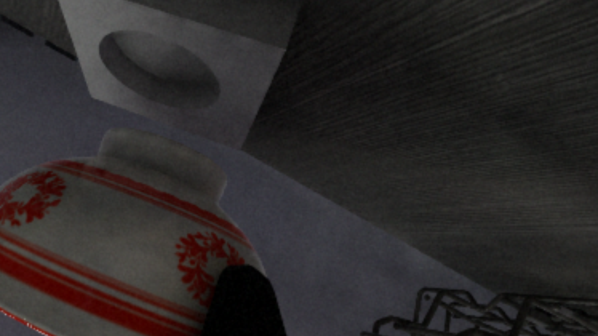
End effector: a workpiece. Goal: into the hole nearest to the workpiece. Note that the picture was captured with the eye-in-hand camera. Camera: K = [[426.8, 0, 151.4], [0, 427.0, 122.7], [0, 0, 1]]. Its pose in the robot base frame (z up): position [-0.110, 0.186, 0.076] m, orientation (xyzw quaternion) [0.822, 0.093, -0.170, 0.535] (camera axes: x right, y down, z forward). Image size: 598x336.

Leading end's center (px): [166, 154]
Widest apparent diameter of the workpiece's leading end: 129 px
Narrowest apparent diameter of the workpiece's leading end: 30 px
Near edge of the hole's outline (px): [169, 39]
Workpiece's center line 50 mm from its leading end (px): [115, 285]
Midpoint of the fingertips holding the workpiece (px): [244, 295]
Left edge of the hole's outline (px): [98, 47]
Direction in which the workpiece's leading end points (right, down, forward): [0.37, -0.89, 0.28]
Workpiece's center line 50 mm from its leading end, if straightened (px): [112, 284]
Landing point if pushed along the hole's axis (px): [194, 88]
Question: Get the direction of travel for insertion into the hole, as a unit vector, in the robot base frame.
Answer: [0.00, 0.00, -1.00]
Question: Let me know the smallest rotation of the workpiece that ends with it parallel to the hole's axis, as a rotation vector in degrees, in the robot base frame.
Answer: [-5, -1, 0]
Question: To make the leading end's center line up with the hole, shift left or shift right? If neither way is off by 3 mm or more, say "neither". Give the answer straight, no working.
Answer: Left
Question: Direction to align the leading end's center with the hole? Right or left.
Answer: Left
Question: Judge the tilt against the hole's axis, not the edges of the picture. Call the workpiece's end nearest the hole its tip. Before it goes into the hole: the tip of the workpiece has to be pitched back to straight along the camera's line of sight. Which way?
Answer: Away from the lens
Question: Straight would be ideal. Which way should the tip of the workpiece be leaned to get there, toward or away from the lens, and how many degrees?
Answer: Away from the lens, 5°
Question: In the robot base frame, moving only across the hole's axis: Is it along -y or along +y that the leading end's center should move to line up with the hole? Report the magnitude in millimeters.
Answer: +y, 1.5 mm
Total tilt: 5°
